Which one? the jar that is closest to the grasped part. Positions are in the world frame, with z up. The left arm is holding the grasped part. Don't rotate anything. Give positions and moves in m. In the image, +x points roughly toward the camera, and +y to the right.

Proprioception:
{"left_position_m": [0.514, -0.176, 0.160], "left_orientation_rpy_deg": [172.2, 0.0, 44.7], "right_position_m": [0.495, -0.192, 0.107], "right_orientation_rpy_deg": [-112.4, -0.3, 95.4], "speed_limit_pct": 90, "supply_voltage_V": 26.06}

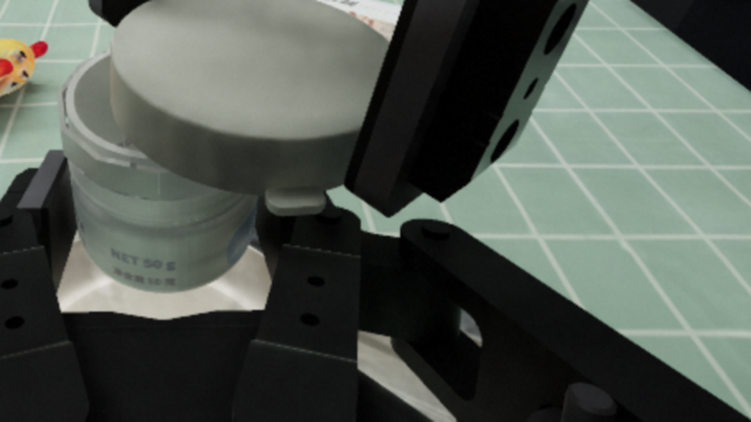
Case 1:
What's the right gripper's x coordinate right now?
0.495
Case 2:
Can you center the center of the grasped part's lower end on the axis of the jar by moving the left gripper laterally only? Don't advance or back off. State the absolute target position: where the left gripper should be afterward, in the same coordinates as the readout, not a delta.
[0.494, -0.194, 0.160]
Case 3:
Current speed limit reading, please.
90%
